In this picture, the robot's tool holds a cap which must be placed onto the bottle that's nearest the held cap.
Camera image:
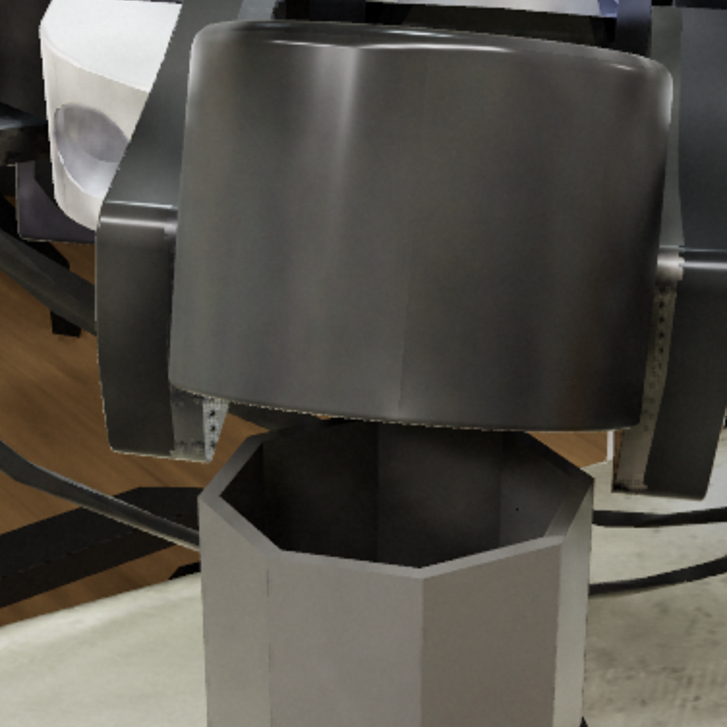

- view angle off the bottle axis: 65°
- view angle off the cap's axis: 85°
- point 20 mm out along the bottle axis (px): (398, 216)
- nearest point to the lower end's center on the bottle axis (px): (397, 404)
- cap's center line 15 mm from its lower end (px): (423, 186)
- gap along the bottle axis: 6.4 mm
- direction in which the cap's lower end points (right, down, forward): [-0.09, 0.97, 0.24]
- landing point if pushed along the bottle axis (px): (402, 486)
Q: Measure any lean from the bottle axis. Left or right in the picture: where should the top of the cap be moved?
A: Left
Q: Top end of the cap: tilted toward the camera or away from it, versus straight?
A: Away
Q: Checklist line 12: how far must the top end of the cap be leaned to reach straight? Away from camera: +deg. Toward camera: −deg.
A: -18°
